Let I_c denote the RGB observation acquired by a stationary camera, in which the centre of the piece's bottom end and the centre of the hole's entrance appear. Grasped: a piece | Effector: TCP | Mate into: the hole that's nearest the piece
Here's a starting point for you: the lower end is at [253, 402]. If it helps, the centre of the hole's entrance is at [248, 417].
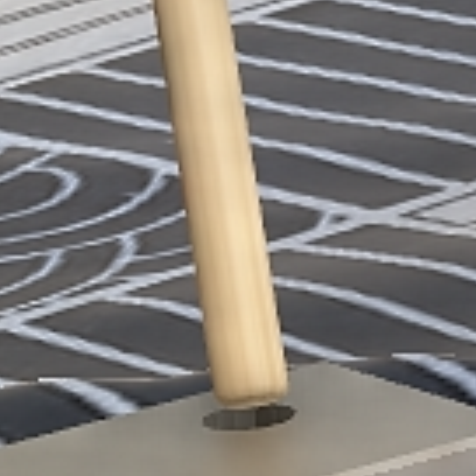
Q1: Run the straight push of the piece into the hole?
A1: Not yet. Tilt the piece's top 3° to the right and 26° nearer to the camera, pivoting on its lower end. Then slide it straight in.
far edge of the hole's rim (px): [247, 404]
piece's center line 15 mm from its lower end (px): [218, 182]
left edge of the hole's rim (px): [200, 422]
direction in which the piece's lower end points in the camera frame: [0.14, 0.97, -0.19]
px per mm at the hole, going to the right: 15.2
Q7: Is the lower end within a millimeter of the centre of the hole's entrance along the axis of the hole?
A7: yes
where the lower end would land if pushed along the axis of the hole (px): [254, 415]
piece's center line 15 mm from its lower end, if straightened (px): [229, 182]
